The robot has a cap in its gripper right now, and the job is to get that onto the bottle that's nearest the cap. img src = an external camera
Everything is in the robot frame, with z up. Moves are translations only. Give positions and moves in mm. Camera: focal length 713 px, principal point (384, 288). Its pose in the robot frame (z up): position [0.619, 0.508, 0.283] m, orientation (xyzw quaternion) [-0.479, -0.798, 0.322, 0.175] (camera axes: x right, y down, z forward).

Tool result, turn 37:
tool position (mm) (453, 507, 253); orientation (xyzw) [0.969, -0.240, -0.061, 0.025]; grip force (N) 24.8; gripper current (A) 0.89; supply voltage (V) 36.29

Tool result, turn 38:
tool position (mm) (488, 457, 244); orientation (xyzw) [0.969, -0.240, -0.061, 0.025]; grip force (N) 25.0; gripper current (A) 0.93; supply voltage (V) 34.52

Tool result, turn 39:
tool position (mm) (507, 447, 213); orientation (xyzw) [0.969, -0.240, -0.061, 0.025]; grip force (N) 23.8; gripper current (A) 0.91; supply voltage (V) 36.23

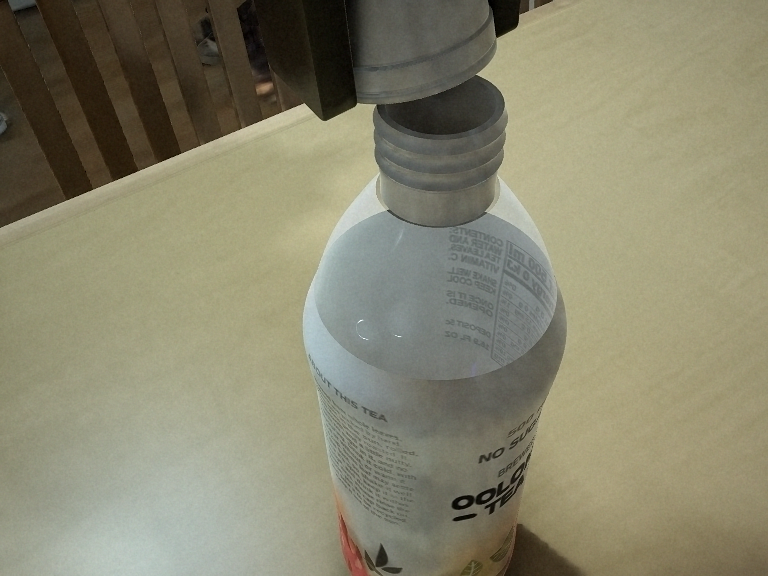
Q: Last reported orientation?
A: [0.969, -0.240, -0.061, 0.025]
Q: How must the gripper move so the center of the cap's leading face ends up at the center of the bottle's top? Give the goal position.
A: (506, 453, 205)
